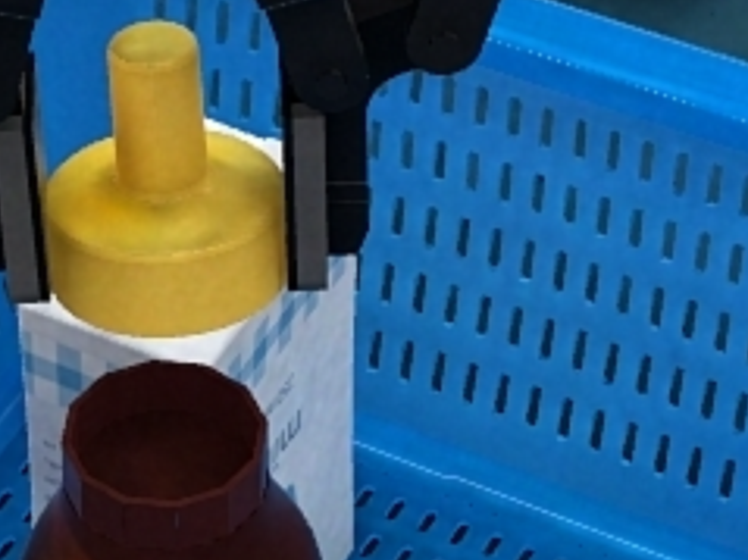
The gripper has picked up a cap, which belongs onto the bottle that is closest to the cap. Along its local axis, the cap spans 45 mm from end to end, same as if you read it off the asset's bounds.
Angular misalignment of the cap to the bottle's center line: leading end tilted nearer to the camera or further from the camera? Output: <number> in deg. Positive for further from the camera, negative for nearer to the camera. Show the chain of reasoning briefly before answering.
If it were straight, the cap would be seen about 47° from end-on
It's seen about 57° from end-on
Its top leans 57 - 47 = 10° further from the camera, so its leading end points nearer to the camera
=> -10
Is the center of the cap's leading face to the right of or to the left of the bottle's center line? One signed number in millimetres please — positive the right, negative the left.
1.7
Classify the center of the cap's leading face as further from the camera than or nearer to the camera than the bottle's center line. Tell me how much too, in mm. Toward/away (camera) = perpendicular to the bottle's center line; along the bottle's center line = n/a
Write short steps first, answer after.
Leading end at (170, 271), bottle at (164, 432)
Gap along the axis ≈ 20.1 mm
Pushed straight on, it lands at (172, 356)
Its miss has a component of 75.2 px further from the camera
Scale that way ≈ 4.2 px/mm
Offset = 75.2 / 4.2 = 17.9 mm
=> Further, 17.9 mm
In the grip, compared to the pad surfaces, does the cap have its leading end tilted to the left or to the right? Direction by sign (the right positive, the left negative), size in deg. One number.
1
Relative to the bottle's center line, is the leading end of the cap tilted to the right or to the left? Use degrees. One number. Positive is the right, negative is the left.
2
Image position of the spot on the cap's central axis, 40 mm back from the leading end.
(154, 65)
